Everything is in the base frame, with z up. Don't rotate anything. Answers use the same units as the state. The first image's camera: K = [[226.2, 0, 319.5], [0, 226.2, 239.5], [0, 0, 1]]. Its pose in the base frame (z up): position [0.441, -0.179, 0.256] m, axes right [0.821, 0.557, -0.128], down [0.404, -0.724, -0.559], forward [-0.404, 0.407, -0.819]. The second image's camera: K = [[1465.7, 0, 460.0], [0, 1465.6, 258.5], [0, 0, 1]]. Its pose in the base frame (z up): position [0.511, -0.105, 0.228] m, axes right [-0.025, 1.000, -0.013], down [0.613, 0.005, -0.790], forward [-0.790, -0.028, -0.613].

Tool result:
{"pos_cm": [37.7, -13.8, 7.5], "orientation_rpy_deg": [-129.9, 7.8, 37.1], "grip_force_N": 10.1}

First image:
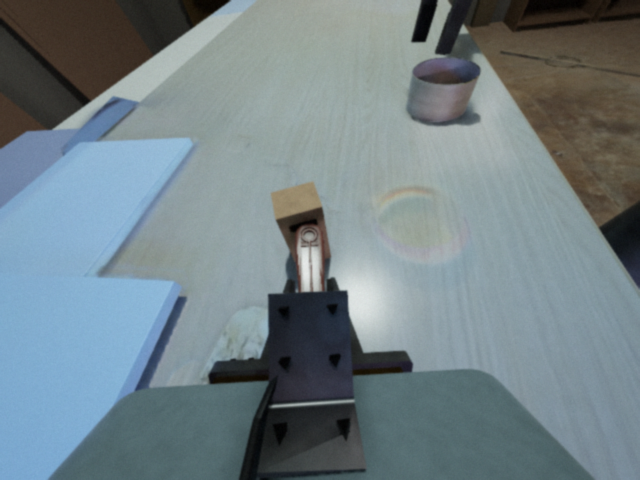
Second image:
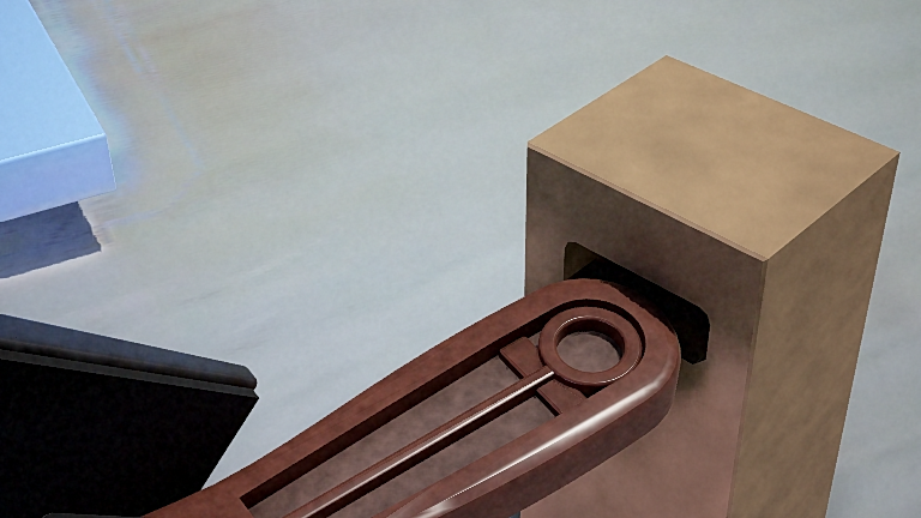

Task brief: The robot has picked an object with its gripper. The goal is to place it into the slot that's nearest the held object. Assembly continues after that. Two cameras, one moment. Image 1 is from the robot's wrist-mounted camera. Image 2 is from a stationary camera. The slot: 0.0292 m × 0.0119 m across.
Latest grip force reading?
10.1 N
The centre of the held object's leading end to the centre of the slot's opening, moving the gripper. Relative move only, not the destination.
[-0.4, -0.3, 0.0]
